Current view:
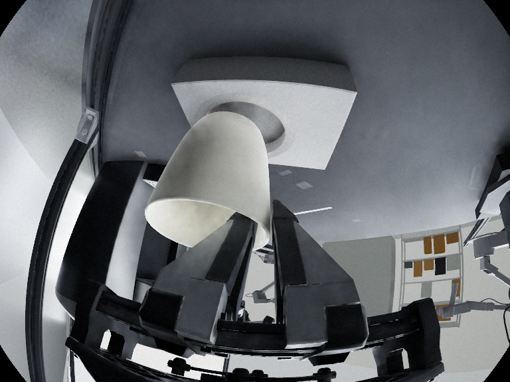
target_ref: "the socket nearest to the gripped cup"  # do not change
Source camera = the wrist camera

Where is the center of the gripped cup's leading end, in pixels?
[227, 139]

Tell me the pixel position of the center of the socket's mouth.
[243, 132]

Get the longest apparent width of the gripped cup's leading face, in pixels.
68 px

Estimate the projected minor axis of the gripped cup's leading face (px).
51 px

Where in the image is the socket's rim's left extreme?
[203, 122]

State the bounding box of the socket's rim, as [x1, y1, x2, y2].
[203, 101, 285, 154]

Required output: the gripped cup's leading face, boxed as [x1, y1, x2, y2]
[194, 110, 262, 162]

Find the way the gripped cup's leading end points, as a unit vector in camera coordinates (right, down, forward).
[0.08, -0.82, 0.57]

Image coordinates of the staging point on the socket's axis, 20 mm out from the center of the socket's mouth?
[239, 151]

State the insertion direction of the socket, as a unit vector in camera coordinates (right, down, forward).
[0.15, -0.91, 0.39]

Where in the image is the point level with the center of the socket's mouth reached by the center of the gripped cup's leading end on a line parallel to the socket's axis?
[229, 133]

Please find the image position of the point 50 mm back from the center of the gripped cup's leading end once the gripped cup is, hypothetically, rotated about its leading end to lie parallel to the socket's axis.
[214, 191]

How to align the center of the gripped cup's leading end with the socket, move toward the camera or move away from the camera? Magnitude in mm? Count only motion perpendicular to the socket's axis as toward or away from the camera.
toward, 6.4 mm

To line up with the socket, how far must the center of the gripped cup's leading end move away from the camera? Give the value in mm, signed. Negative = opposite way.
-6.4

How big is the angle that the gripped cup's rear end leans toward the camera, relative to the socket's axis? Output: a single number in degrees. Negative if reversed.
12

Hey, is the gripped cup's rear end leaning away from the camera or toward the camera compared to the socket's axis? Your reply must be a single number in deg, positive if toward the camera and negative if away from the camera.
12
